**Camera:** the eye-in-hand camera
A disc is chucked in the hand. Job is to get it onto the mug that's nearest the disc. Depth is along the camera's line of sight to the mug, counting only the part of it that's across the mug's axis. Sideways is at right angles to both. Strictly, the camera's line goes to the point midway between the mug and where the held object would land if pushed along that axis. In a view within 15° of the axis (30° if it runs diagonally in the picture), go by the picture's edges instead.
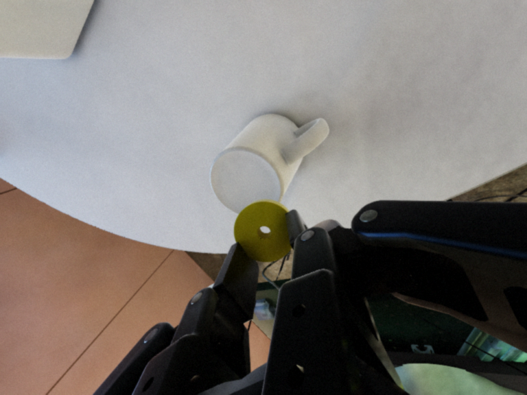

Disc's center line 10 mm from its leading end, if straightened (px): (262, 238)
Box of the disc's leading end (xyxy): [238, 199, 294, 254]
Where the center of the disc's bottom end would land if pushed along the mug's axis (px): (277, 196)

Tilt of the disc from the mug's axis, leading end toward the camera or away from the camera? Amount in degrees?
Away, 25°

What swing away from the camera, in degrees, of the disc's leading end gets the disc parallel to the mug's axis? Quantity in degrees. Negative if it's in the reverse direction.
-25
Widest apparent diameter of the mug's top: 65 px
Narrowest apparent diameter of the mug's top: 53 px
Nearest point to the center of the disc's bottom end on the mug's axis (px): (225, 212)

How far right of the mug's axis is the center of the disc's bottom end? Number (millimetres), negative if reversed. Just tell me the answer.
27
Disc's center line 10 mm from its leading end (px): (264, 232)
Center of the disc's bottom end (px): (266, 227)
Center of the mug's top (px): (245, 185)
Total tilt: 25°
